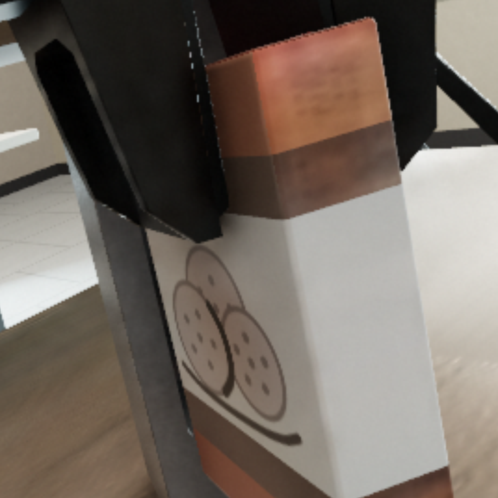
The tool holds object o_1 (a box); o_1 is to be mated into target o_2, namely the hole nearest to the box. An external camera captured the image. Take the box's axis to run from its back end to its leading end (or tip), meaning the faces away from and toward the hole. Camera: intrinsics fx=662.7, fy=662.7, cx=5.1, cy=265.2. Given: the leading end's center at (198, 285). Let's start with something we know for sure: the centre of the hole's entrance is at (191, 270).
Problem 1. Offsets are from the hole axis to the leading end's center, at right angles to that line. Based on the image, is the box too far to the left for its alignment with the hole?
Yes
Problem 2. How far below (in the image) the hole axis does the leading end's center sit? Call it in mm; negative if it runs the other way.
-0.9
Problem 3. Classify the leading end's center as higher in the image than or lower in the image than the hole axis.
Higher
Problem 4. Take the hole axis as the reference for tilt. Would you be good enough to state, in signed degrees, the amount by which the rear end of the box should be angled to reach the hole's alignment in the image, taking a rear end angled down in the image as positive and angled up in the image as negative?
+6°
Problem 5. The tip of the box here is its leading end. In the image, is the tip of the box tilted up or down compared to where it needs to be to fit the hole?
down
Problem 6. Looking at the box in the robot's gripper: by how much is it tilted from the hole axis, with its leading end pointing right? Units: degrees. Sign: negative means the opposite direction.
-7
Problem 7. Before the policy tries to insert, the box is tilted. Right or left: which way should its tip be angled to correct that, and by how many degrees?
Right, 7 degrees
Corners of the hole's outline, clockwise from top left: (110, 100), (193, 75), (262, 419), (189, 439)
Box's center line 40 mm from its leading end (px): (336, 337)
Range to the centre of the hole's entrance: 14.4 cm
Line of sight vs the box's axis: 27 degrees
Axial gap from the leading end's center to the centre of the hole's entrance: 14.4 mm
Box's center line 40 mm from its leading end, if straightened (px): (298, 371)
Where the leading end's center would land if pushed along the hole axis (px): (176, 266)
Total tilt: 9 degrees
